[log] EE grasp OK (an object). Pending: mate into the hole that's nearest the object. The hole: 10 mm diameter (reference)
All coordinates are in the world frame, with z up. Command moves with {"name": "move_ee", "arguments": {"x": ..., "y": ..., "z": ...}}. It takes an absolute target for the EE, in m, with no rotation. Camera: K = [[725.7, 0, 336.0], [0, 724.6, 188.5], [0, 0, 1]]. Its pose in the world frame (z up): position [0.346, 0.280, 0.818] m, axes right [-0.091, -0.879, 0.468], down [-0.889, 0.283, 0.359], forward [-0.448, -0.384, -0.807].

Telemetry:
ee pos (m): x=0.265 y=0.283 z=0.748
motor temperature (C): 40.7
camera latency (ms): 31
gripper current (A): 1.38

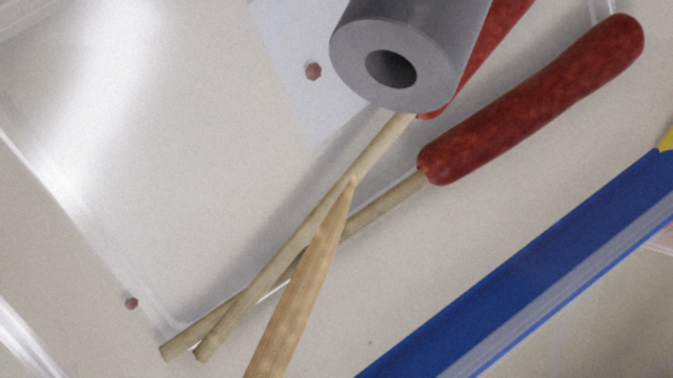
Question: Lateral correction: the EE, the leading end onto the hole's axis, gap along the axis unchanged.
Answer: {"name": "move_ee", "arguments": {"x": 0.263, "y": 0.284, "z": 0.744}}
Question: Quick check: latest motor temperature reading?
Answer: 40.7 C
